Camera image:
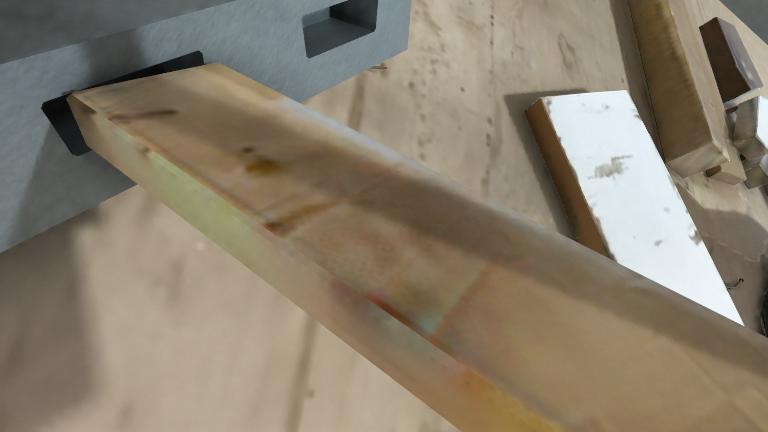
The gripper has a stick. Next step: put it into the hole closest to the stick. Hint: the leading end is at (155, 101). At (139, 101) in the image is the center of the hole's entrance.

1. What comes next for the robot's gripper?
Turn the stick 7.7 degrees anticlockwise, as seen from its tail end. Shift the stick 1.7 mm toward the bottom of the picture and 1.9 mm toward the viewer. Then guide it straight in.

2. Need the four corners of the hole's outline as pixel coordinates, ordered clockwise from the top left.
(39, 103), (201, 49), (213, 99), (70, 159)

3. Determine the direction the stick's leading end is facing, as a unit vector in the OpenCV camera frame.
[-0.79, -0.46, 0.41]

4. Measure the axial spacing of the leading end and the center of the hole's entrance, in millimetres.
1.4 mm

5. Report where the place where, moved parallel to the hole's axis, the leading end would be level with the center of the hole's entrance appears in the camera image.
(152, 98)

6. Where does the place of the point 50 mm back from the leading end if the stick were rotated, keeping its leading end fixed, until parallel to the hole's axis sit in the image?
(331, 205)
